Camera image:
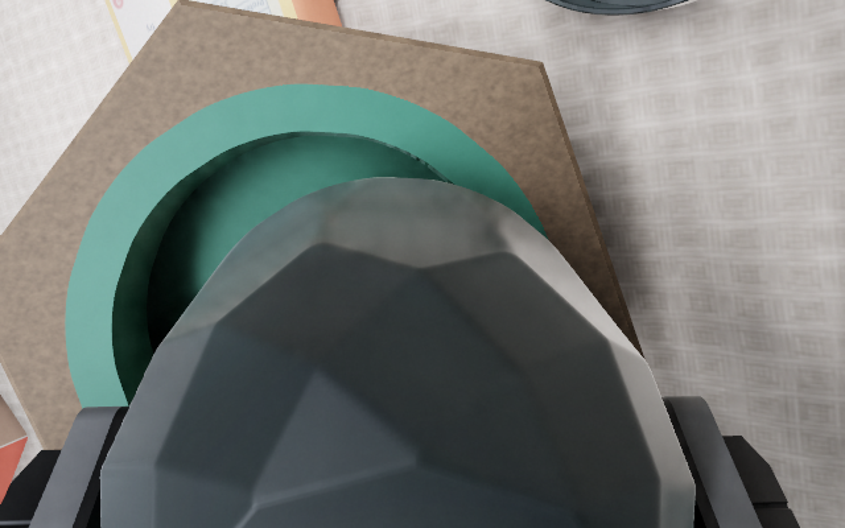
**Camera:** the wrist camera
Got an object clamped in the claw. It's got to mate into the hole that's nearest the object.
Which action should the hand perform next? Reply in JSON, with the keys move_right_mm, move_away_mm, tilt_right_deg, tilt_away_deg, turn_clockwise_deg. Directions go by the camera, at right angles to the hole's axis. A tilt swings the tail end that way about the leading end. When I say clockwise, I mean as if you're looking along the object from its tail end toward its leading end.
{"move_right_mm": -15.1, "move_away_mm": -3.2, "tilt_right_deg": -1, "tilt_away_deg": -7, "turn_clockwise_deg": 0}
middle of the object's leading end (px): (395,381)
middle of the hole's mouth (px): (320,337)
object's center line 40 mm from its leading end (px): (399,517)
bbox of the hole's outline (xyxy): [112, 131, 521, 527]
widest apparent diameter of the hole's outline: 411 px
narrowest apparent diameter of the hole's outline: 395 px
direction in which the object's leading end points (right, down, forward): [-0.05, -0.26, 0.96]
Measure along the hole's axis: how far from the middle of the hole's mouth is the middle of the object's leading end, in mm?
Unclear when looking along the axis: probably 8 to 22 mm. A side view would settle it.
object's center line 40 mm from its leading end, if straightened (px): (400,480)
